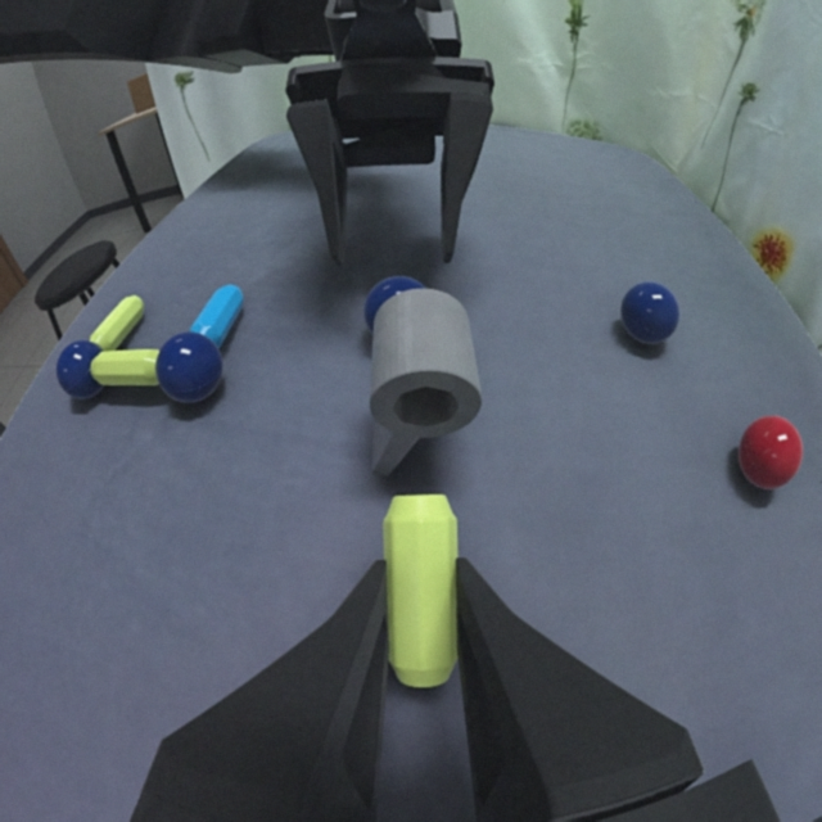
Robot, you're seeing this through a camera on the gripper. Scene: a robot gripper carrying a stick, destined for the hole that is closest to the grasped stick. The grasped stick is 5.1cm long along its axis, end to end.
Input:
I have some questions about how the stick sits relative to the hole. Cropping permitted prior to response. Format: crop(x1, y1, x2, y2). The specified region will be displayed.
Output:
crop(180, 290, 610, 720)
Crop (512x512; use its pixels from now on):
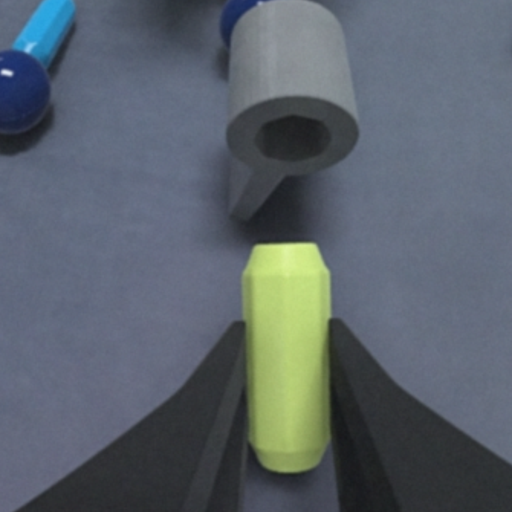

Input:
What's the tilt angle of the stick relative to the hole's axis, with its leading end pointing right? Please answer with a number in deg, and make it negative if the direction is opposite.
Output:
1

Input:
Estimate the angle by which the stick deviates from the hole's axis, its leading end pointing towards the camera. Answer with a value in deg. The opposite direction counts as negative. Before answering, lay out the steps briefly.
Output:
If it were straight, the stick would be seen about 66° from end-on
It's seen about 89° from end-on
Its tail end leans 89 - 66 = 23° farther from the camera, so its leading end points closer to the camera
So: 23

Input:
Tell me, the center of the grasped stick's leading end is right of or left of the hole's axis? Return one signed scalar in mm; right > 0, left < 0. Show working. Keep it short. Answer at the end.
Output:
Leading end at (284, 244), hole at (292, 140)
Gap along the axis ≈ 28.7 mm
Pushed straight in, it lands at (281, 140)
Its miss has a component of 11.7 px left
Scale that way ≈ 3.95 px/mm
Offset = 11.7 / 3.95 = 3.0 mm
So: -3.0

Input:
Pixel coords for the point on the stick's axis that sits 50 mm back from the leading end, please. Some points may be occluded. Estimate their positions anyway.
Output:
(290, 455)

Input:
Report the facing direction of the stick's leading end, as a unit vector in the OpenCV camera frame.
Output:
[-0.02, -0.97, 0.22]

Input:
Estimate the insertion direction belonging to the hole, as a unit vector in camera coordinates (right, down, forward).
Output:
[-0.02, -0.81, 0.59]

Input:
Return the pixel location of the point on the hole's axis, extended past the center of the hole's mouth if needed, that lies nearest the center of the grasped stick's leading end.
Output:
(298, 244)

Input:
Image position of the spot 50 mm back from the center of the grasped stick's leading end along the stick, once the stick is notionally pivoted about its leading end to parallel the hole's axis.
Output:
(292, 477)
